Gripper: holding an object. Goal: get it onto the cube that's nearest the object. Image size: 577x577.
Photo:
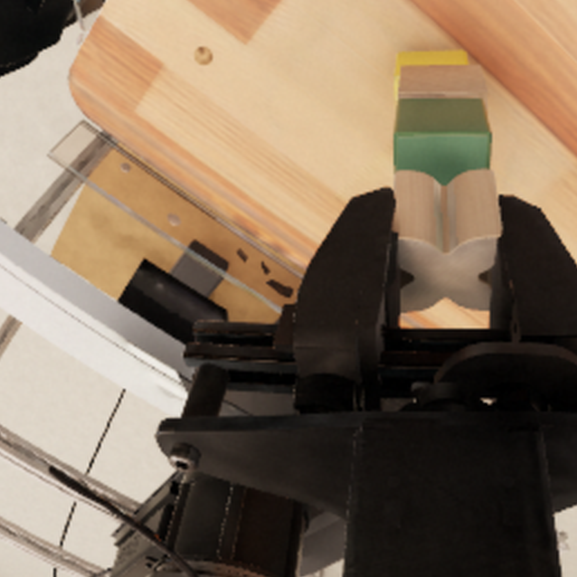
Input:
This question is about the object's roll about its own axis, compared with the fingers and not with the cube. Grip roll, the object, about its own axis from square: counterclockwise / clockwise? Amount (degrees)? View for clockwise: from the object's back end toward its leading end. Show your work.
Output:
Across its leading end, its midline runs from (394, 208) to (492, 206)
Square in the fingers, that would run from (394, 206) to (492, 207)
So it's rolled about 2° counterclockwise
Answer: 2 degrees counterclockwise

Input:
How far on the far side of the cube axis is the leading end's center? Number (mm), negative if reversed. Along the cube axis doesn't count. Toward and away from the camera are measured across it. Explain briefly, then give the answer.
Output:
Leading end at (443, 207), cube at (442, 177)
Gap along the axis ≈ 28.4 mm
Pushed straight on, it lands at (440, 155)
Its miss has a component of 21.6 px toward the camera
Scale that way ≈ 2.99 px/mm
Offset = 21.6 / 2.99 = 7.2 mm
Answer: -7.2

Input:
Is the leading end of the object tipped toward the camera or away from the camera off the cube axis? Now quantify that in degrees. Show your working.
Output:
If it were straight, the object would be seen about 32° from end-on
It's seen about 40° from end-on
Its back end leans 40 - 32 = 8° away from the camera, so its leading end points toward the camera
Answer: 8 degrees toward
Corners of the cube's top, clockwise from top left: (392, 133), (492, 132), (488, 217), (395, 218)
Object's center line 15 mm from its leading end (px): (444, 248)
